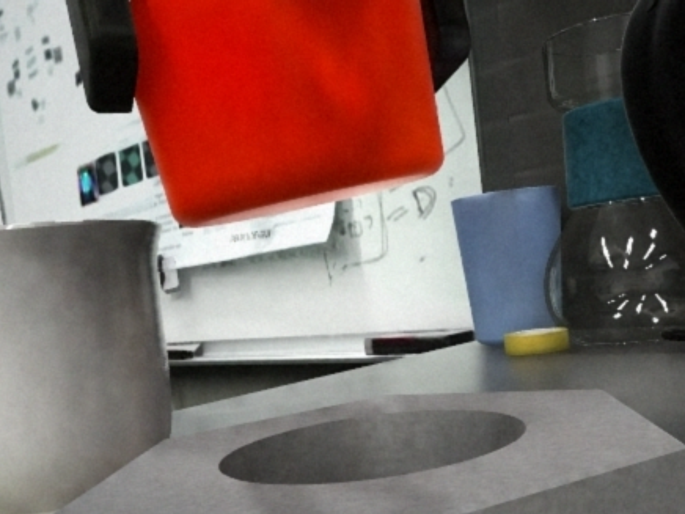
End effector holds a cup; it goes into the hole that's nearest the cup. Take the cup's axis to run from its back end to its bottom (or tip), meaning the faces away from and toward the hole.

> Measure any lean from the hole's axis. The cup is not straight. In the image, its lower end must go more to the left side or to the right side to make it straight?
left
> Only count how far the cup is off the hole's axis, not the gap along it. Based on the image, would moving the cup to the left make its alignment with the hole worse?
Yes
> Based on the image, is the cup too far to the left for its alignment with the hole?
Yes
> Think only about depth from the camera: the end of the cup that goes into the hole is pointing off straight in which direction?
Away from the camera
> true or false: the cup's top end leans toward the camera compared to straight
true
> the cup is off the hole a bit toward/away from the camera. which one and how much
away, 12.9 mm
